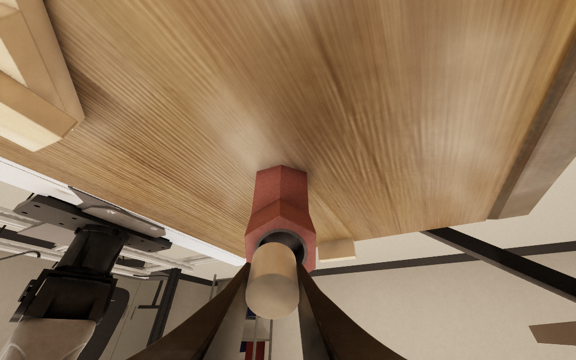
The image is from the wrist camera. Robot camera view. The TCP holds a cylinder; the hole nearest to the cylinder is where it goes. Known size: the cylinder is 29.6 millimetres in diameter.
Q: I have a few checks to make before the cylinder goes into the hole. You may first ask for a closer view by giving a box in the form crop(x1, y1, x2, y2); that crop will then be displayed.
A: crop(210, 190, 330, 310)
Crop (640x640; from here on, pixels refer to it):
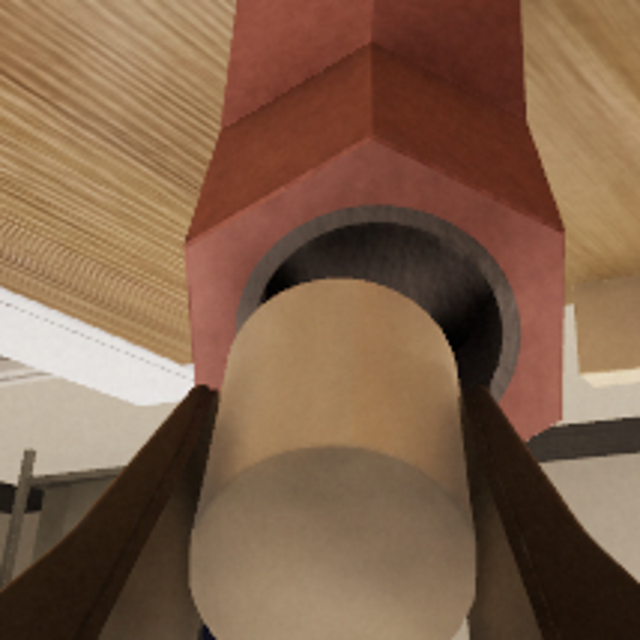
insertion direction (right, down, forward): [-0.04, -0.24, 0.97]
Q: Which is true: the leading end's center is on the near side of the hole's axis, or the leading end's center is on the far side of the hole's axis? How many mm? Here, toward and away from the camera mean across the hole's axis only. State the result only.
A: far side, 1.5 mm
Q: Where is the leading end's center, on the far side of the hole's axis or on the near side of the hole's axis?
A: far side
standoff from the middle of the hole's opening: 7.2 mm
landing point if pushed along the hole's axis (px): (343, 347)
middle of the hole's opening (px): (378, 337)
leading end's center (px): (342, 381)
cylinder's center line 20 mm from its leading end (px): (336, 496)
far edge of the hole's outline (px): (377, 447)
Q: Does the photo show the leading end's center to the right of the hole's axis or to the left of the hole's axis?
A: left
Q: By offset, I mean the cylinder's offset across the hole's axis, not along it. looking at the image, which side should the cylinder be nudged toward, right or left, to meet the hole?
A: right
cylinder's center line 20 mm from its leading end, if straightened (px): (338, 495)
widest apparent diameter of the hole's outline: 249 px
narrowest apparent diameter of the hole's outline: 223 px
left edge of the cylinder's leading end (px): (223, 381)
